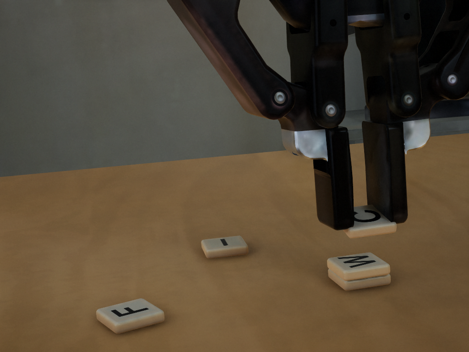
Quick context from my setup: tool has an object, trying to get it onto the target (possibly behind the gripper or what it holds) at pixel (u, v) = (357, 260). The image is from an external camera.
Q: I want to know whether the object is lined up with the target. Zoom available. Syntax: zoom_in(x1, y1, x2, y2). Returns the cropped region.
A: zoom_in(320, 200, 460, 340)
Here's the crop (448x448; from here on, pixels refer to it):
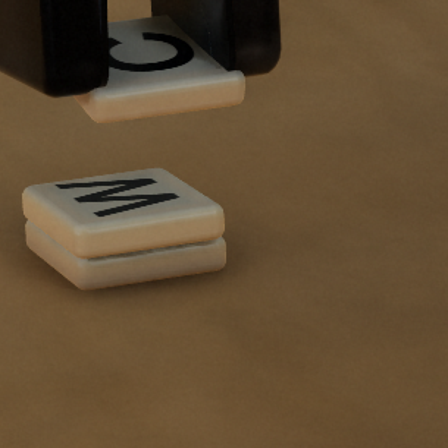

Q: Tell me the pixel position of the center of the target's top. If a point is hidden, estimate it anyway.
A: [120, 195]

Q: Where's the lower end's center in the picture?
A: [140, 82]

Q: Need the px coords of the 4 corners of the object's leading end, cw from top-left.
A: [37, 59], [184, 40], [248, 107], [94, 127]

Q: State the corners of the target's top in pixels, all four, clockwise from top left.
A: [18, 184], [163, 164], [227, 205], [74, 228]

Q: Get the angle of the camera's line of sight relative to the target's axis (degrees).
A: 73

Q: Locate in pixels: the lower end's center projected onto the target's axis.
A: [115, 85]

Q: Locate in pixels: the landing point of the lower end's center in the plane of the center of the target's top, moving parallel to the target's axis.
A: [145, 191]

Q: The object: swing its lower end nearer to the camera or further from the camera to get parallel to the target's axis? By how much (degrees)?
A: 11° nearer

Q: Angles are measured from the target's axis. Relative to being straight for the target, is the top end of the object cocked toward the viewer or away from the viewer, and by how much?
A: Toward the viewer, 11°

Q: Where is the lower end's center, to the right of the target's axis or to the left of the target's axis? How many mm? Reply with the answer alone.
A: 2.9 mm right

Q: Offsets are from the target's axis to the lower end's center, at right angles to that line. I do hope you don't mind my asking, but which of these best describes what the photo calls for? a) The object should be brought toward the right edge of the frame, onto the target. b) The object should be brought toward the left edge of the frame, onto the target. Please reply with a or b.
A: b

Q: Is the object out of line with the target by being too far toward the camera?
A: No

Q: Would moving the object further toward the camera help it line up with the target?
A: Yes

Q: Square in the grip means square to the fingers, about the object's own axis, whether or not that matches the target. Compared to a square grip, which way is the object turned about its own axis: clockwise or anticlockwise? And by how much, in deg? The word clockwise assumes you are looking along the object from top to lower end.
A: 1° clockwise

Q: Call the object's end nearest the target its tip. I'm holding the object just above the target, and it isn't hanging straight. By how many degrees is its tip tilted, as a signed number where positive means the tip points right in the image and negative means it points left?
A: -4°

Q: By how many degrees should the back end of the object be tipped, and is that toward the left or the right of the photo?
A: 4°, toward the left.

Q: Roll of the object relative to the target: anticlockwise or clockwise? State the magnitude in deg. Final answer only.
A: 1° clockwise

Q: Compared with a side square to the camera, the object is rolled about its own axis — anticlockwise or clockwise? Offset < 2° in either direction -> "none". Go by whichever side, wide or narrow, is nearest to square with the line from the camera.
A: Anticlockwise
